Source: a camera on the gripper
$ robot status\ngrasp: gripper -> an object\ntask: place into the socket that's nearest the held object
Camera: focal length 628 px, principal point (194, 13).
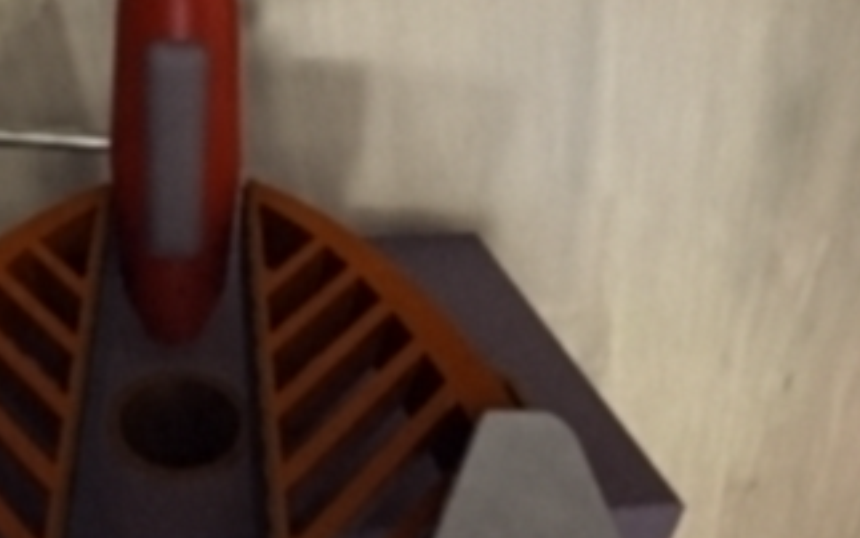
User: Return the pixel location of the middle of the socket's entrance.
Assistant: (180, 420)
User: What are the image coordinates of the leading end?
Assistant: (173, 332)
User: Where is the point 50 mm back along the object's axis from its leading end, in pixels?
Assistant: (176, 116)
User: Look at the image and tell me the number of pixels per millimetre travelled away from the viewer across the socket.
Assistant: 4.7
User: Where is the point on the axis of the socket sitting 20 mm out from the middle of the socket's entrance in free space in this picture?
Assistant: (183, 345)
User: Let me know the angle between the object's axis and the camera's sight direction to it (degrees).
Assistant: 44 degrees
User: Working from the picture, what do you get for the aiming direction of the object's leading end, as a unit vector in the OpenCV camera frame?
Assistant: [-0.02, 0.95, 0.32]
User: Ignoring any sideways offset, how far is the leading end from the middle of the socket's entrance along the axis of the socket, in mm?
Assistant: 14.0 mm
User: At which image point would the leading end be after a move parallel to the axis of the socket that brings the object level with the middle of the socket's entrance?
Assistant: (171, 382)
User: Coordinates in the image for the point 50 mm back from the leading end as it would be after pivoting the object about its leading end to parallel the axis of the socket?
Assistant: (180, 119)
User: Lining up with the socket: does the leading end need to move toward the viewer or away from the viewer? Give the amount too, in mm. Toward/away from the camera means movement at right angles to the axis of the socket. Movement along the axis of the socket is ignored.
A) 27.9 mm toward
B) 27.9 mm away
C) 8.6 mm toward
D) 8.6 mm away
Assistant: C
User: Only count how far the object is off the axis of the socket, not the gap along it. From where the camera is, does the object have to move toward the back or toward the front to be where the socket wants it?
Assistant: front
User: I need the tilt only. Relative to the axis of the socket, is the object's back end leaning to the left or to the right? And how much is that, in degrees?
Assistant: left, 1 degree
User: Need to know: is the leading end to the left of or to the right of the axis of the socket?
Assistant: left
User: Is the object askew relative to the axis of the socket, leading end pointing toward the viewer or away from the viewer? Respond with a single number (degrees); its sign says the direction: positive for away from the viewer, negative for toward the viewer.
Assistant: -1
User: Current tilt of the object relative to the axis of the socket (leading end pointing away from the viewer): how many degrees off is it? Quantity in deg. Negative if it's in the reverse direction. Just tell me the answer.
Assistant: -1
